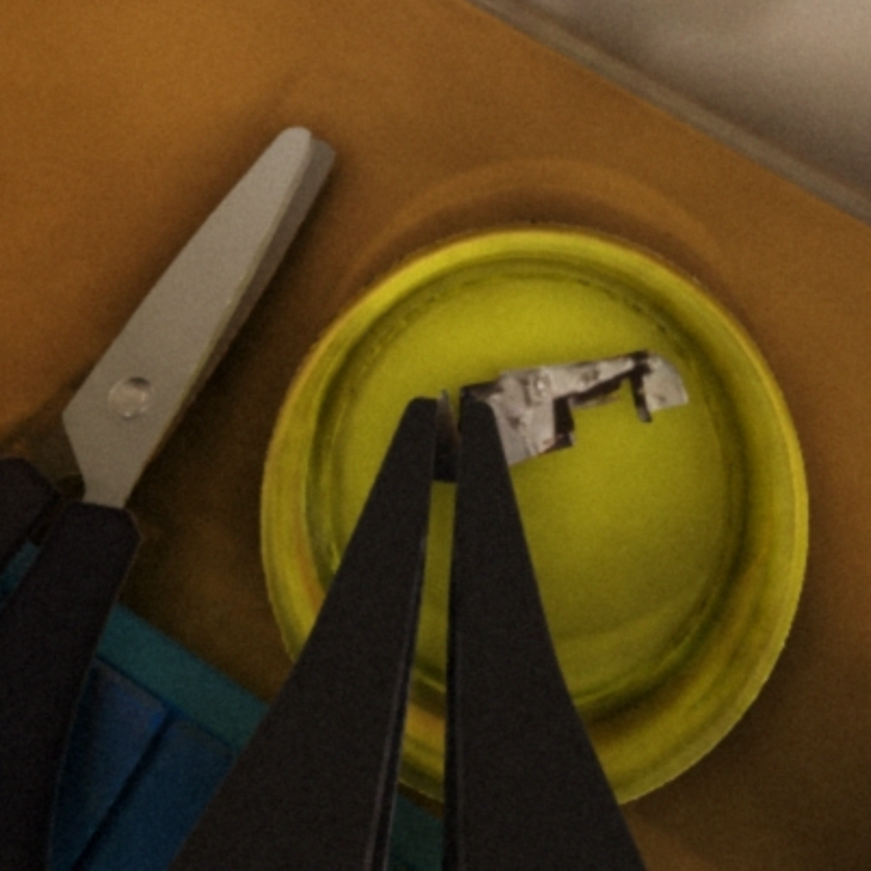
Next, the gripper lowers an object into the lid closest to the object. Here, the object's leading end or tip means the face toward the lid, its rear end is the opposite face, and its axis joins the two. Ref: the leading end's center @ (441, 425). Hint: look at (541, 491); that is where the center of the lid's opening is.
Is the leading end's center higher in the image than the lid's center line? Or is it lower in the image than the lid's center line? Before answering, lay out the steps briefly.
Leading end at (441, 425), lid at (541, 491)
Gap along the axis ≈ 1.0 mm
Pushed straight in, it lands at (441, 424)
Its miss has a component of 67.3 px toward the top of the picture
Scale that way ≈ 7.92 px/mm
Offset = 67.3 / 7.92 = 8.5 mm
=> higher
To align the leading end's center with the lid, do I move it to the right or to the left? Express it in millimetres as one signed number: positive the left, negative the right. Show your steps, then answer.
Leading end at (441, 425), lid at (541, 491)
Gap along the axis ≈ 1.0 mm
Pushed straight in, it lands at (441, 424)
Its miss has a component of 99.7 px to the left
Scale that way ≈ 7.42 px/mm
Offset = 99.7 / 7.42 = 13.4 mm
=> -13.4
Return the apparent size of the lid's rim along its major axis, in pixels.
565 px
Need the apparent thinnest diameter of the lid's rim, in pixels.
517 px
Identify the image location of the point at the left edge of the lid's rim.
(275, 494)
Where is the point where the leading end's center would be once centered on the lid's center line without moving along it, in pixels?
(542, 492)
